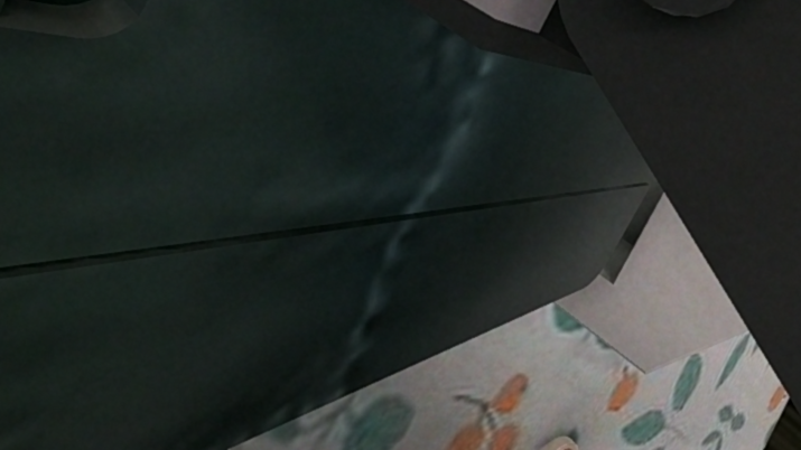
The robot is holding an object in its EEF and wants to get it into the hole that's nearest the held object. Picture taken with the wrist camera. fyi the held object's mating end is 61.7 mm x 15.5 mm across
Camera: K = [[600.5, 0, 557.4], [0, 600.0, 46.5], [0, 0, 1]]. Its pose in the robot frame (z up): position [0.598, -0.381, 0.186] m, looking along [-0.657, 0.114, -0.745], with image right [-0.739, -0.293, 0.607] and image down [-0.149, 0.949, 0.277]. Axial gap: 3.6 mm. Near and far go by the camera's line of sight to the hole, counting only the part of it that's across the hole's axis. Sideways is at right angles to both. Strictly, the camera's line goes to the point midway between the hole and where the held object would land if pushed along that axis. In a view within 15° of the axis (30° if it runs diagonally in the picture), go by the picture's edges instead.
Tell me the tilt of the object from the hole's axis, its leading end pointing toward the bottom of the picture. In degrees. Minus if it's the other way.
9.1
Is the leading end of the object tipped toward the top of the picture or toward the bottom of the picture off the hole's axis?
down
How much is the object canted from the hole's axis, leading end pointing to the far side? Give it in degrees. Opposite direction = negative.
0.0
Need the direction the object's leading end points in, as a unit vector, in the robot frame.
[-0.94, 0.10, -0.31]
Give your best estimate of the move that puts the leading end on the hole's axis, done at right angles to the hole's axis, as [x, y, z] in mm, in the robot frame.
[-0.6, -0.8, 1.2]
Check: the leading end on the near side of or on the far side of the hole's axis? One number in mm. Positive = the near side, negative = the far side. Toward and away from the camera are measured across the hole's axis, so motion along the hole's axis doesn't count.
-1.5
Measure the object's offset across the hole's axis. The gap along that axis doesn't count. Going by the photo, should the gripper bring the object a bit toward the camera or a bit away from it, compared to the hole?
A bit toward the camera, 1.5 mm.
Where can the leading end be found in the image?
[628, 166]
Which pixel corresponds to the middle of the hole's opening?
[637, 163]
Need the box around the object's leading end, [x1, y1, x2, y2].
[556, 59, 706, 274]
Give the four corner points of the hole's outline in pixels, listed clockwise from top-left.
[662, 38], [729, 73], [613, 284], [556, 243]
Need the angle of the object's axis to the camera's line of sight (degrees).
22.0°
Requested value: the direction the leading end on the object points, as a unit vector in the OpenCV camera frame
[0.48, 0.15, 0.87]
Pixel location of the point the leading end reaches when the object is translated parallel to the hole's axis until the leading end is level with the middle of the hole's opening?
[632, 164]
